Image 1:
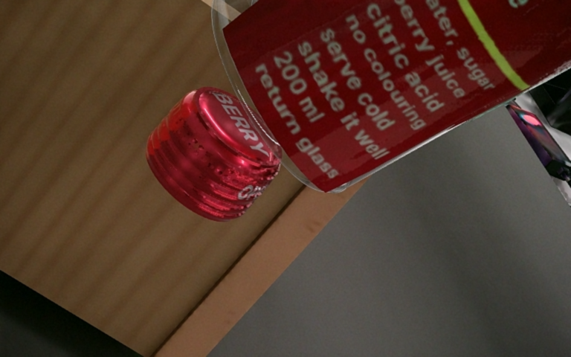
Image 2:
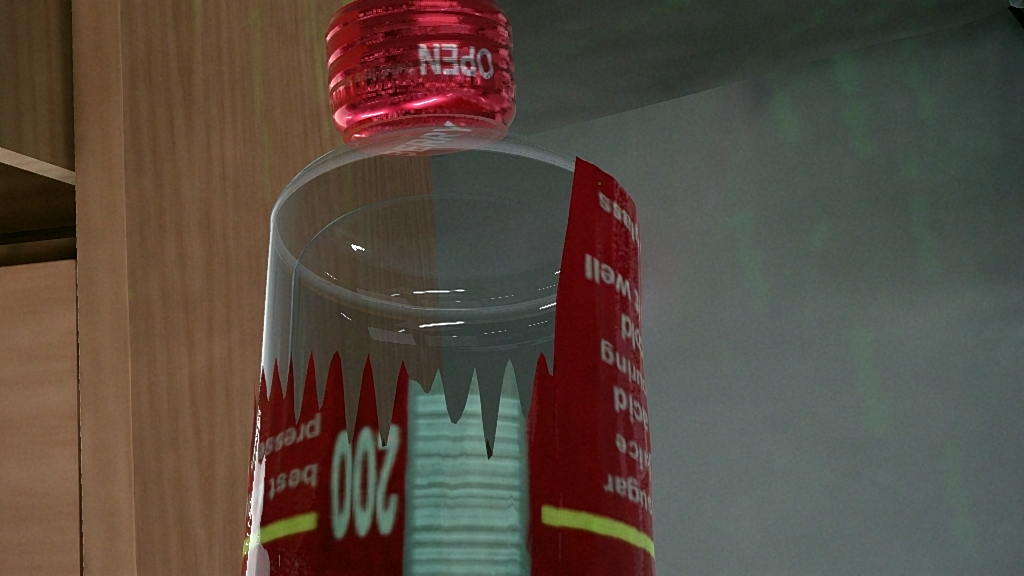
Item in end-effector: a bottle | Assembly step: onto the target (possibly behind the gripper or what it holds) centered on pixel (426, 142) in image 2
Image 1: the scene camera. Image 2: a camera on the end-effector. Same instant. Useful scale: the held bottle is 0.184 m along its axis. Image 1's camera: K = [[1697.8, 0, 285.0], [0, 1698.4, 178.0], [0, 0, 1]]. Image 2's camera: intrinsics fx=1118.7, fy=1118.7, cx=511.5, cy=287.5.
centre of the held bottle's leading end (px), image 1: (268, 94)
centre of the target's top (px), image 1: (241, 123)
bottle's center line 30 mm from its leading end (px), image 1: (384, 29)
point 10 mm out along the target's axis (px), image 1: (268, 92)
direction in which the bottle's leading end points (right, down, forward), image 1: [-0.84, 0.45, 0.29]
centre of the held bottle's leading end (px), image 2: (455, 213)
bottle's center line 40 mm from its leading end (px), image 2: (450, 473)
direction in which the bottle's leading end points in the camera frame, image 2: [-0.01, -0.90, 0.44]
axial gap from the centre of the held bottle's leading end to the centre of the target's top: 11 mm
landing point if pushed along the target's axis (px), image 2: (450, 140)
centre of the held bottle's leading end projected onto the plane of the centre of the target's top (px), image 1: (238, 129)

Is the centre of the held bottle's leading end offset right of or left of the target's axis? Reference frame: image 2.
right

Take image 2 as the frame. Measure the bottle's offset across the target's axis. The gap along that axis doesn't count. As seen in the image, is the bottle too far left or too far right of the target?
Too far right

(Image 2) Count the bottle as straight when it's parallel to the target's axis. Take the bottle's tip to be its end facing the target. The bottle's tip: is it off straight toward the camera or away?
Away, by 19.6°.

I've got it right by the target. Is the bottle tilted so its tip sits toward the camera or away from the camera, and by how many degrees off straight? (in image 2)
Tip away from the camera, 19.6°

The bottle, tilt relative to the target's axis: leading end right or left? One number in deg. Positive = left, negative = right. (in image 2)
-4.3

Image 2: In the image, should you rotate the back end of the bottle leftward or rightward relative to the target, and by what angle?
Rightward, 4.3°
